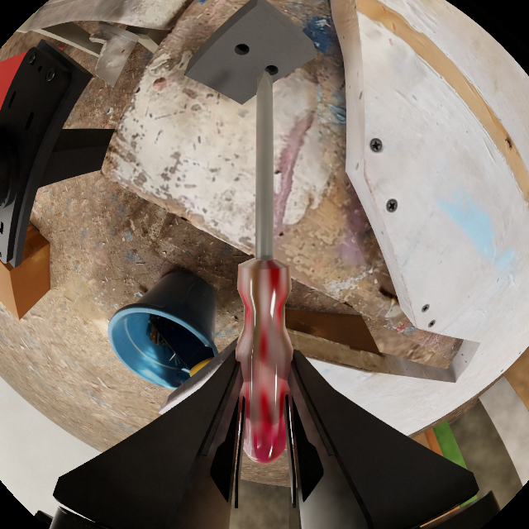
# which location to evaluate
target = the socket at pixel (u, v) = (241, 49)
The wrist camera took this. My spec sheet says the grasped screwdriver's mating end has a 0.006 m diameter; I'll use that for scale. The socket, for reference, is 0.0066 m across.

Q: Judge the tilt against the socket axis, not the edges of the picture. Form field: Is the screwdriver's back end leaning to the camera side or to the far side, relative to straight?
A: The back end leans 15° to the far side.

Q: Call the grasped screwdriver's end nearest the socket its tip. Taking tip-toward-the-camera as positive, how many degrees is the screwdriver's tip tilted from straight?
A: 15 degrees

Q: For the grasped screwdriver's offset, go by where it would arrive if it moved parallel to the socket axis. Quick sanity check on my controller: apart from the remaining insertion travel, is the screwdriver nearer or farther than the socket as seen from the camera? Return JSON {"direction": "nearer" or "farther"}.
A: {"direction": "nearer"}

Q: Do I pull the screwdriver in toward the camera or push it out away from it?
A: Push it out away from the camera, 2 mm.

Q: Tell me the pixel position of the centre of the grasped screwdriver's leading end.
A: [264, 72]

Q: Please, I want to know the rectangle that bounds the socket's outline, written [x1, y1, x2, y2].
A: [234, 43, 249, 55]

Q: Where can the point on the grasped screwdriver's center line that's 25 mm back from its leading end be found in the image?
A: [264, 125]

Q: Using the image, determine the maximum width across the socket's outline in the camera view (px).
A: 15

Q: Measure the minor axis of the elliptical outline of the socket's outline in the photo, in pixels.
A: 11

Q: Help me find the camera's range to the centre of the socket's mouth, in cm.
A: 11.8 cm

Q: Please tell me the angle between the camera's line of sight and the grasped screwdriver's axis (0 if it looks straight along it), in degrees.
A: 51

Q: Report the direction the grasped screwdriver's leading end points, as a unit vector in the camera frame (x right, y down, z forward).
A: [0.00, -0.99, -0.14]

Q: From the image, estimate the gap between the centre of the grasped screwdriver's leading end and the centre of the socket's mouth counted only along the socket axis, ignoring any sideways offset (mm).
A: 20

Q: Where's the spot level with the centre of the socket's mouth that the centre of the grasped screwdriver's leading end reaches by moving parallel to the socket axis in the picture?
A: [264, 47]
